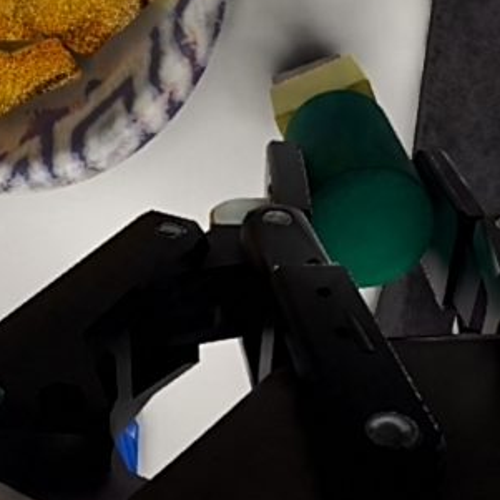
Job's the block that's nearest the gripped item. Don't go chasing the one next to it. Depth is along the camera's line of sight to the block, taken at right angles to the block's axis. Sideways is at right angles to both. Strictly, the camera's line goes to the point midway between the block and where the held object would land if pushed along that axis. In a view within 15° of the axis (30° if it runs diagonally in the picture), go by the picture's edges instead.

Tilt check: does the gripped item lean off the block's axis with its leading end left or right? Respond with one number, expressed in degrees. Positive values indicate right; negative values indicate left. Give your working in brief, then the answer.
Leading end at (337, 139)
50 mm back along its center line: (365, 223)
If it were straight, that would be at (380, 219)
The difference has a component of 15.0 px left
At about 4.55 px/mm, that's 15.0 / 4.55 = 3.3 mm
Its rear end leans asin(3.3 / 50) = 4° that way, so its leading end points right
Answer: 4

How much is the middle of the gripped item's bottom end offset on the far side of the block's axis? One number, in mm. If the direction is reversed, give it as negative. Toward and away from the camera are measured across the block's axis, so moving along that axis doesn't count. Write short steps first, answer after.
Leading end at (337, 139), block at (338, 141)
Gap along the axis ≈ 7.0 mm
Pushed straight on, it lands at (333, 131)
Its miss has a component of 11.3 px towards the camera
Scale that way ≈ 3.14 px/mm
Offset = 11.3 / 3.14 = 3.6 mm
Answer: -3.6

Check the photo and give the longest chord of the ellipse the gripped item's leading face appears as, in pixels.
109

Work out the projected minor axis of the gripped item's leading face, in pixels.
98

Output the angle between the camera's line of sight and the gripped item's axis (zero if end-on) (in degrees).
23

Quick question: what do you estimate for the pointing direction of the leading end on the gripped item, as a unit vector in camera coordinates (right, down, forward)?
[0.01, -0.33, 0.94]
